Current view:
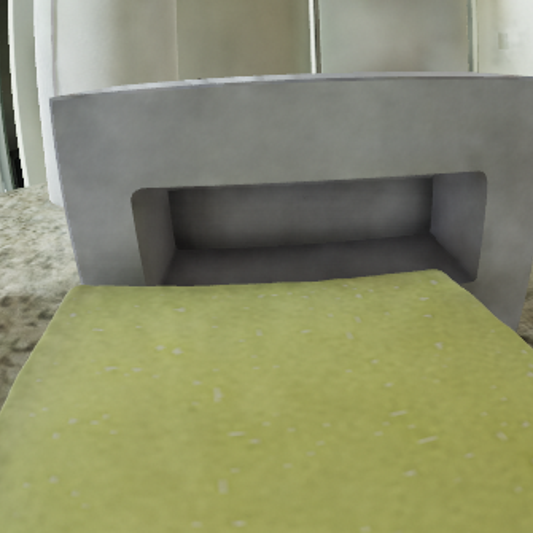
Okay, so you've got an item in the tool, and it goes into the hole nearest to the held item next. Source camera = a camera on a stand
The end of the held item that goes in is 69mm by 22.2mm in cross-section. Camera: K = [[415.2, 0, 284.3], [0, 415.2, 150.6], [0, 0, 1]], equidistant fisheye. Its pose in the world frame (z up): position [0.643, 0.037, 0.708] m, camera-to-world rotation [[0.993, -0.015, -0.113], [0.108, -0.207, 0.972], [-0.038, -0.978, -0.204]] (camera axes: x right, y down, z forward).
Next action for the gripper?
Tilt the item's back end 7° left, pivoting on its leading end. Twist it 3° counterclockwise, as seen from its back end. Shift the item 13.0 mm right and 9.8 mm to the near side. Then push it straight in.
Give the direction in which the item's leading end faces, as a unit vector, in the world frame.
[-0.27, 0.96, -0.03]
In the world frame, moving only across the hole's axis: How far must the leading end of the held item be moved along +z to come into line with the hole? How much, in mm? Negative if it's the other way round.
10.9
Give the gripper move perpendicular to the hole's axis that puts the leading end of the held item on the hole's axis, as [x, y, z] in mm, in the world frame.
[12.0, 1.9, 10.9]
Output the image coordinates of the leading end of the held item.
[262, 330]
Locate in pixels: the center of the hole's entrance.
[319, 244]
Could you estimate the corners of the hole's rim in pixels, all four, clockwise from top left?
[129, 188], [489, 167], [476, 281], [150, 307]
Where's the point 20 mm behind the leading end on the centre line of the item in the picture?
[279, 404]
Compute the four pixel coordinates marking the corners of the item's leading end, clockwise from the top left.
[70, 280], [437, 261], [421, 351], [93, 376]
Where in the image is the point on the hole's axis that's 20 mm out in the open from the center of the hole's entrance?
[335, 296]
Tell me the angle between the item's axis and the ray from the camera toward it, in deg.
35
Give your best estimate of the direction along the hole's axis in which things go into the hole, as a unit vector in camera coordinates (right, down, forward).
[-0.05, -0.20, 0.98]
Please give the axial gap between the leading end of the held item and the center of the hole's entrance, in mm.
12.9
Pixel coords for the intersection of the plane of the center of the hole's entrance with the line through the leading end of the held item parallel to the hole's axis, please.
[262, 294]
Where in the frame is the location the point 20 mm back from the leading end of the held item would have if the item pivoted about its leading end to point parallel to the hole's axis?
[263, 408]
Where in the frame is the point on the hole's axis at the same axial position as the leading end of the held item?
[329, 275]
